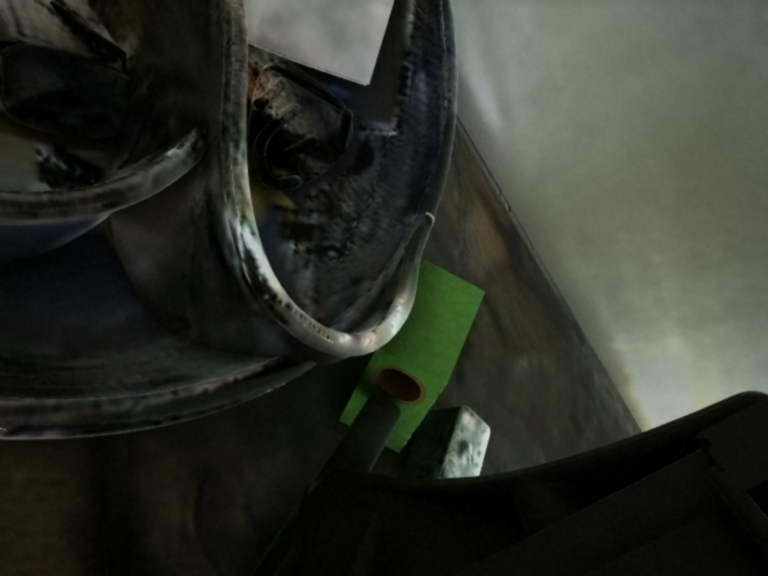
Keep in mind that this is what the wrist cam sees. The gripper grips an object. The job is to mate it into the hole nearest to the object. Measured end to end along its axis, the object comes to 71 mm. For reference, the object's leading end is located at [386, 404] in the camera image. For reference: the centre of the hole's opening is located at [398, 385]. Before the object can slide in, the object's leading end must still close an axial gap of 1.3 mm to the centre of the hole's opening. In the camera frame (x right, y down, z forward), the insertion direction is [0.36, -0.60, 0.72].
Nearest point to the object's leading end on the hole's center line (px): [397, 388]

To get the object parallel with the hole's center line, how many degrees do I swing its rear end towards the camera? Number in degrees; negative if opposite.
4

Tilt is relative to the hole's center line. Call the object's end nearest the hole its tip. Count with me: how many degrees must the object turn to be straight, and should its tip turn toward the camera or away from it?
4 degrees, away from the camera.
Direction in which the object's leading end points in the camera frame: [0.45, -0.61, 0.66]
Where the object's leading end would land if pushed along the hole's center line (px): [388, 401]

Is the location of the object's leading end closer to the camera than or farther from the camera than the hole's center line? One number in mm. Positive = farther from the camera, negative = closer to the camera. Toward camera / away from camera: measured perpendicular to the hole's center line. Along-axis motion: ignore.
9.3

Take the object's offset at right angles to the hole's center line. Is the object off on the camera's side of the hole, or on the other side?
the other side
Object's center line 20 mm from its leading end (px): [355, 455]
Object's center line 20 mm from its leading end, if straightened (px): [361, 455]
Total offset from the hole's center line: 9.3 mm
